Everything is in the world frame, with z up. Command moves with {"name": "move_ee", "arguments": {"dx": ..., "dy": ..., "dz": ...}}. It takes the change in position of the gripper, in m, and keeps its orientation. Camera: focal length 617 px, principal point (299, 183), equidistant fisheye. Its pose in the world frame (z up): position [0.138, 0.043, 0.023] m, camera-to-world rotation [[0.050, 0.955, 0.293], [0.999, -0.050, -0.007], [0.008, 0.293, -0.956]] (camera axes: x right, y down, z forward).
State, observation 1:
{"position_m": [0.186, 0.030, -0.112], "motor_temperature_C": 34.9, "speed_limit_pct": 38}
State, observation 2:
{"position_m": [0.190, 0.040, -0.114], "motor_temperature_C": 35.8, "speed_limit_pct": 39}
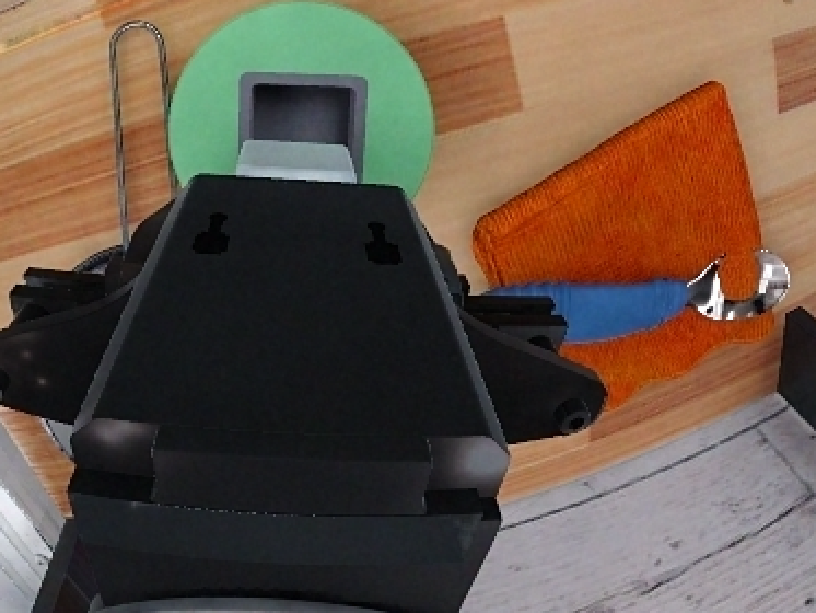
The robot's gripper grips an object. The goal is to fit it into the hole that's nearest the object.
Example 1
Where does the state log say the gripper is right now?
[0.190, 0.040, -0.114]
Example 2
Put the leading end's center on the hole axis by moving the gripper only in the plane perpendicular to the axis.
{"name": "move_ee", "arguments": {"dx": -0.011, "dy": 0.003, "dz": 0.000}}
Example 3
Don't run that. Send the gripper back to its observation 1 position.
{"name": "move_ee", "arguments": {"dx": -0.004, "dy": -0.010, "dz": 0.002}}
